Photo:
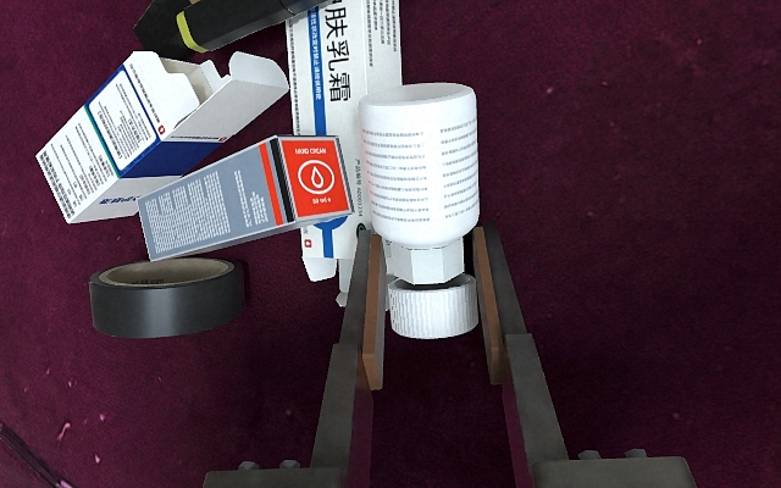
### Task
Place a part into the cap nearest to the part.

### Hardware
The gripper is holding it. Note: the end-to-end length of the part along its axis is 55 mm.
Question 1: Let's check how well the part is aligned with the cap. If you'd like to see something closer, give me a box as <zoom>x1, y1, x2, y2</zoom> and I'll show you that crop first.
<zoom>290, 0, 640, 350</zoom>
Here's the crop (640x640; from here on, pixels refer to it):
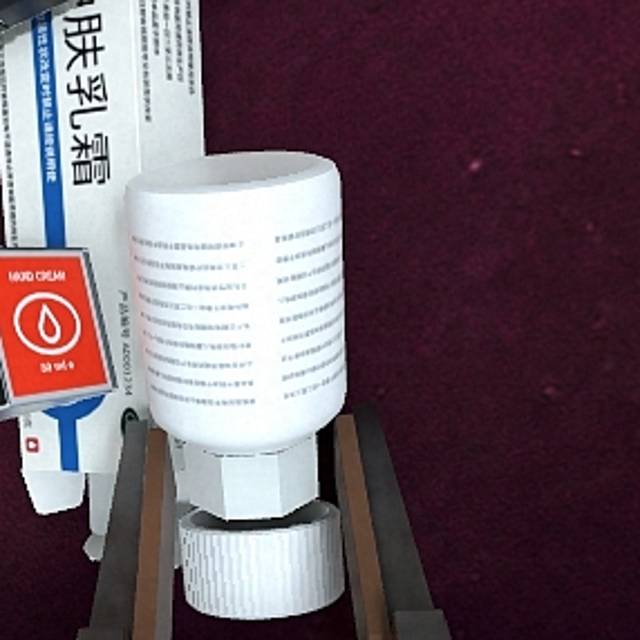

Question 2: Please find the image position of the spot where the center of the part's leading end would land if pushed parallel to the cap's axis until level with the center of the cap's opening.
[256, 518]

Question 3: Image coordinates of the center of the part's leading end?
[253, 487]

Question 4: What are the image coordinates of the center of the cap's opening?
[258, 513]

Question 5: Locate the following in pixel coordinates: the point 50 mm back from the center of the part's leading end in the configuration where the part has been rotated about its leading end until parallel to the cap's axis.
[231, 199]

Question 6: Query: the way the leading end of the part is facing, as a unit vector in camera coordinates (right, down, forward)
[0.10, 0.90, 0.42]

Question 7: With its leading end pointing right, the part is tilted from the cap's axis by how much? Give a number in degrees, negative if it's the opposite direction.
0

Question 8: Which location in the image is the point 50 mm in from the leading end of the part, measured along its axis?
[232, 203]

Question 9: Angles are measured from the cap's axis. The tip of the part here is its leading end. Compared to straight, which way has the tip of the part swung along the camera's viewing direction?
Away from the camera

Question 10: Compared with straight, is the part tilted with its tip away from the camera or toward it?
It's tilted with its tip away from the camera.

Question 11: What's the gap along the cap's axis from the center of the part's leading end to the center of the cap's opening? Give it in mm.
5.7 mm
